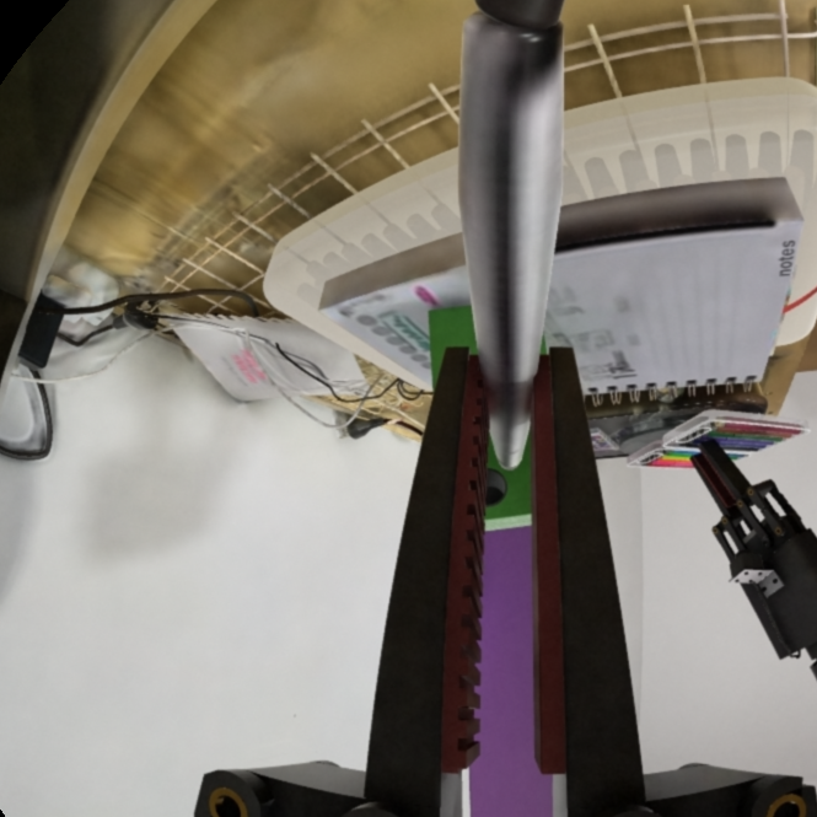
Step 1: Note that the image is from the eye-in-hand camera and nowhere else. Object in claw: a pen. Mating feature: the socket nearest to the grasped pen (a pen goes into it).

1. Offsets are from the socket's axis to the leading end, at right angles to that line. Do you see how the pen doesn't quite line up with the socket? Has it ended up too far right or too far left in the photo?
It's ended up too far right.
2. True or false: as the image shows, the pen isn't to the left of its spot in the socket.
True
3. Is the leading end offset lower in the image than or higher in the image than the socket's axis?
higher
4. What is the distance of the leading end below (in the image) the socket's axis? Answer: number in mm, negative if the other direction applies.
-7.2
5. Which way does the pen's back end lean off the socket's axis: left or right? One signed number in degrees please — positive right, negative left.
-1
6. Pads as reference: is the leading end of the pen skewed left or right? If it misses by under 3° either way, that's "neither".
neither
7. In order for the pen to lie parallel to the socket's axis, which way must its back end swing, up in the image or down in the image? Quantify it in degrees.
down, 1°
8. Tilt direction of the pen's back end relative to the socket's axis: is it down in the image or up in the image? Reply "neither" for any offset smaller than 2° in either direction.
neither
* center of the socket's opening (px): x=487, y=487
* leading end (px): x=509, y=460
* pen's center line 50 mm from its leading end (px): x=508, y=409
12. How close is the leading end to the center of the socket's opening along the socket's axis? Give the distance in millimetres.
Unclear from nearly end-on: about 12 to 29 mm. A look from the side would help.
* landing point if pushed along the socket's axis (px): x=509, y=468
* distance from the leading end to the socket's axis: 10.7 mm
